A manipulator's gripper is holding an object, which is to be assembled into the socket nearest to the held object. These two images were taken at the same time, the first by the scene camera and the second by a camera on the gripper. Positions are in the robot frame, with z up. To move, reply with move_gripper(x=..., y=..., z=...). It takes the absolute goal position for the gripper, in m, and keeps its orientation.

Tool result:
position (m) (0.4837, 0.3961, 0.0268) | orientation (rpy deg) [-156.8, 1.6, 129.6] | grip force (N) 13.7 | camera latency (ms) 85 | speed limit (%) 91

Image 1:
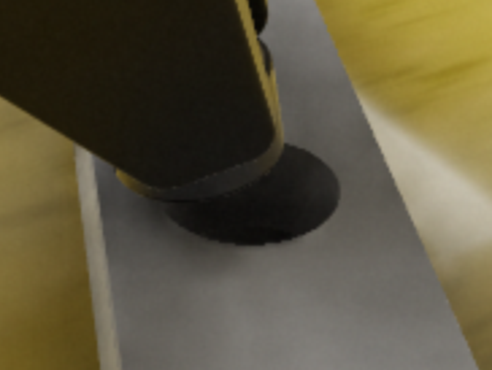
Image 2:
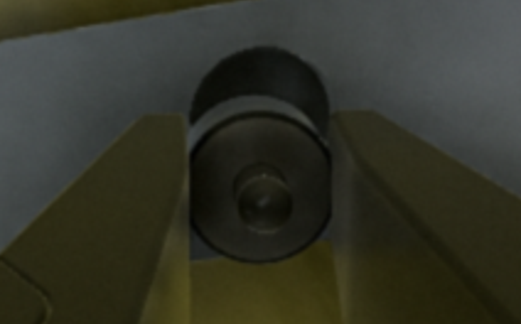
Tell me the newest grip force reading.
13.7 N
